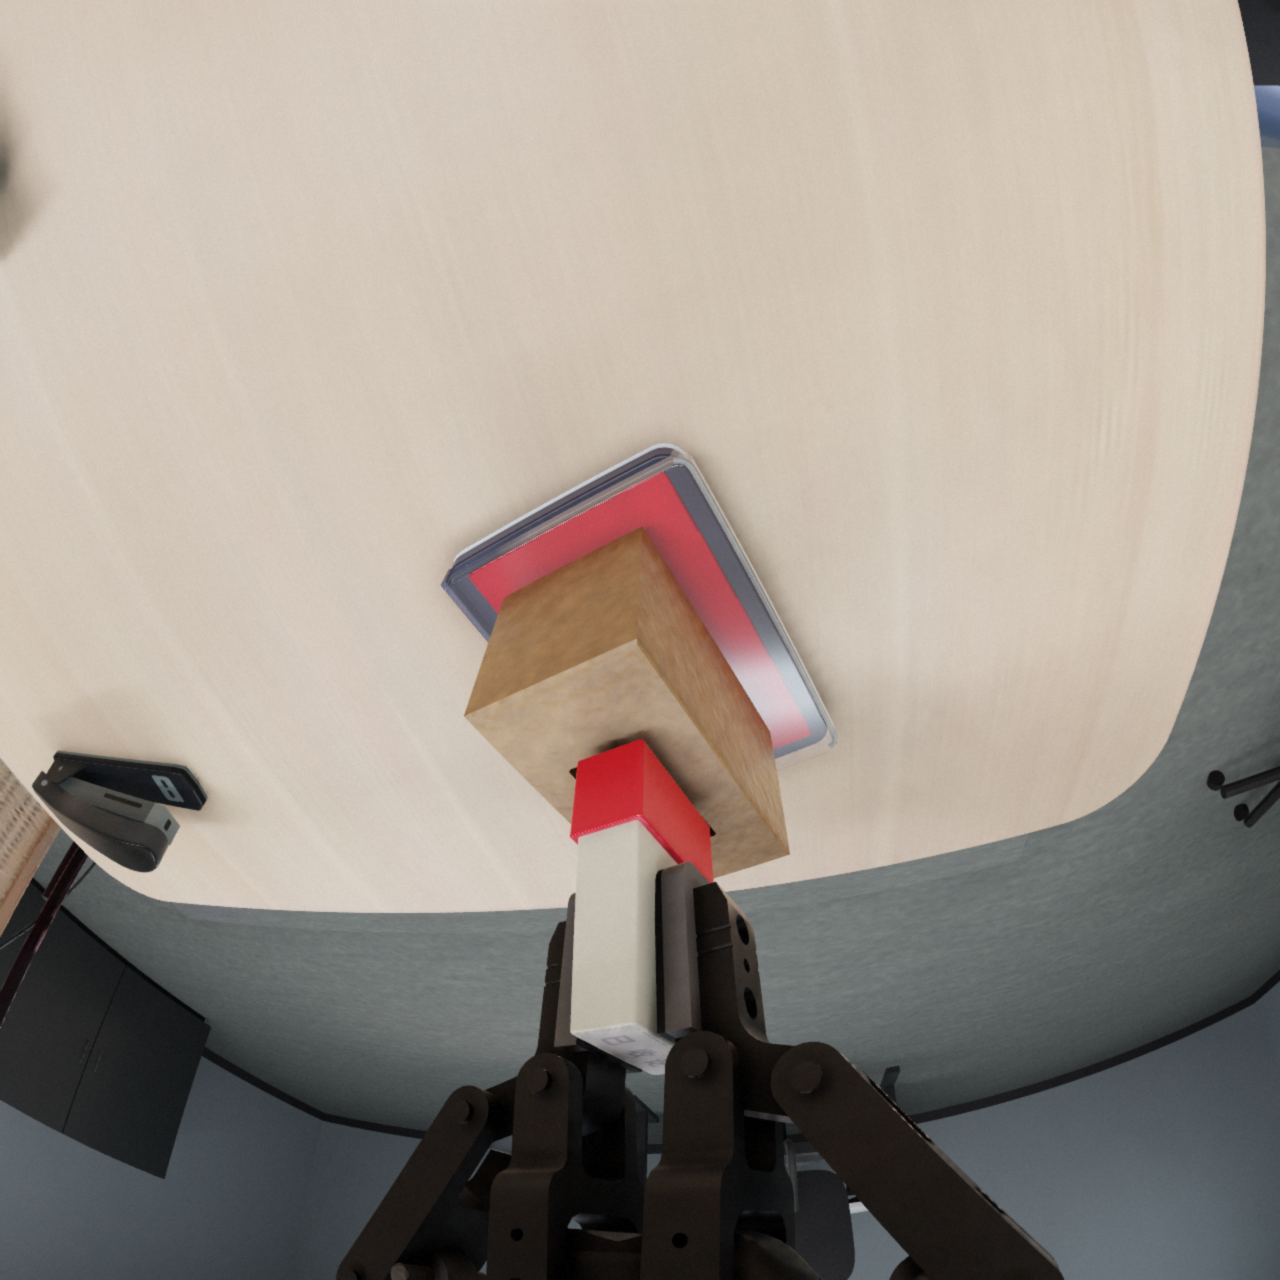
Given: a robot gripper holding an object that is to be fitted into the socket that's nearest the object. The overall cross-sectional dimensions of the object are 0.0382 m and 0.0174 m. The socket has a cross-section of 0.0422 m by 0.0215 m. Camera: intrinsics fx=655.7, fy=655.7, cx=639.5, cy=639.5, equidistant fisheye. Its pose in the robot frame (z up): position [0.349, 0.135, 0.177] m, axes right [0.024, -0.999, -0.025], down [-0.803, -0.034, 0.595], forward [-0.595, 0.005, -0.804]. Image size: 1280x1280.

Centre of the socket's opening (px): [646, 805]
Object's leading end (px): [647, 796]
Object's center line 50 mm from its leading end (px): [646, 985]
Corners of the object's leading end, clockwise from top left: [576, 761], [642, 737], [710, 827], [651, 845]
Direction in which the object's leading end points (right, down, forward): [0.01, -0.60, 0.80]
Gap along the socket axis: 5.8 mm
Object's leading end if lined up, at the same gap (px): [645, 822]
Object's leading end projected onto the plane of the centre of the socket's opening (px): [647, 779]

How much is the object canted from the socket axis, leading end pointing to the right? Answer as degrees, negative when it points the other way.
-1

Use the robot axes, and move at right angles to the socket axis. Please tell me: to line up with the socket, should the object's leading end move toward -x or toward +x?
-x

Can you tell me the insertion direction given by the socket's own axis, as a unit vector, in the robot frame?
[0.00, 0.00, -1.00]

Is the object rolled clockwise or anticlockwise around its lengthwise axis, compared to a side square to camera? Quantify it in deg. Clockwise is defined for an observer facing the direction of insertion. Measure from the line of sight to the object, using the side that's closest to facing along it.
Anticlockwise, 28 degrees

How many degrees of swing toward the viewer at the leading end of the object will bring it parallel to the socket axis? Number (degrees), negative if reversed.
0

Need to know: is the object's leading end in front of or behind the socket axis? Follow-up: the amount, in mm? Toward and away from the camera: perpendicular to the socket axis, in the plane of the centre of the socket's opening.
In front, 10.4 mm

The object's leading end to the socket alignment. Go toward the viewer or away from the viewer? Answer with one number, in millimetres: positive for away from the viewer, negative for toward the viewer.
10.4

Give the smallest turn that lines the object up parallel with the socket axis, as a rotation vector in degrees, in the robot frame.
[-1, 0, 0]
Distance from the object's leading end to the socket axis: 10.4 mm
